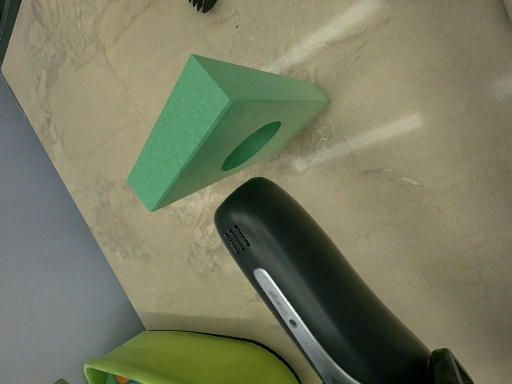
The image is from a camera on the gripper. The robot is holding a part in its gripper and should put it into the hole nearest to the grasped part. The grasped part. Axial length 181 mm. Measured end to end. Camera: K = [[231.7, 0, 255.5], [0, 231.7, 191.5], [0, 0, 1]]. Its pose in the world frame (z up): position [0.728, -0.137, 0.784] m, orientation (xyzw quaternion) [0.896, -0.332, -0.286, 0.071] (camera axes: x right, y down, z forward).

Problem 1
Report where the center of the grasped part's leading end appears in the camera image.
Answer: (233, 191)
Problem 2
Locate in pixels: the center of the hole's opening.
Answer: (251, 147)
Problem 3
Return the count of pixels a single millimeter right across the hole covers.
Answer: 2.3
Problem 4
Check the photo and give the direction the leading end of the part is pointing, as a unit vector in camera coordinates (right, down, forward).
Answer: [-0.66, -0.75, 0.05]
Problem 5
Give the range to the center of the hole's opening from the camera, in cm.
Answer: 10.4 cm
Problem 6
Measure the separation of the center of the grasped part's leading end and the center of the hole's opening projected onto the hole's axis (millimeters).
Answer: 11.4 mm
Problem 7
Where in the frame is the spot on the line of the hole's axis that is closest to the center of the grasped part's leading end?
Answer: (268, 167)
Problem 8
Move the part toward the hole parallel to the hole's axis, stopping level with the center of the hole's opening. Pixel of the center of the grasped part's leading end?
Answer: (215, 169)
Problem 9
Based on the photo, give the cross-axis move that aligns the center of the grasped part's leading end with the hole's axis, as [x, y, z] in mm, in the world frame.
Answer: [9.1, 0.0, -18.2]
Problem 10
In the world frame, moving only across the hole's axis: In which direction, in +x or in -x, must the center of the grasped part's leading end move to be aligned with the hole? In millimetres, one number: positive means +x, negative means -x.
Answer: +9.1
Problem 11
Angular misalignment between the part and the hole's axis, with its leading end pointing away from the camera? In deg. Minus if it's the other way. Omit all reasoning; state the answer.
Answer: -1
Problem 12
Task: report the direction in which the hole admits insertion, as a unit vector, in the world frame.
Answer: [0.00, 1.00, 0.00]
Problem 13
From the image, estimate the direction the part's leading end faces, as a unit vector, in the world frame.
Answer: [-0.02, 1.00, 0.03]
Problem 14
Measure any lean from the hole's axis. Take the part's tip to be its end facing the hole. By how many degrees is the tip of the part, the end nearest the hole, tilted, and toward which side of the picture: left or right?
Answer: 2° to the left
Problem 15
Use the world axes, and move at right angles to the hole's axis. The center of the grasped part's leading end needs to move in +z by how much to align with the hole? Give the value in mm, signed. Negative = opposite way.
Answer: -18.2
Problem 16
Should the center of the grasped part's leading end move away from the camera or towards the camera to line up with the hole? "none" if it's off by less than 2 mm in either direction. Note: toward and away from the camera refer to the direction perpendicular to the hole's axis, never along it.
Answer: Away
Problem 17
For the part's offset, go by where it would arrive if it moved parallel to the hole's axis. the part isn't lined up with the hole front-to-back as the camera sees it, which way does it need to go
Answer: back, away from the camera
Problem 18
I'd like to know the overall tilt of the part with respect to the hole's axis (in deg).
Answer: 2°
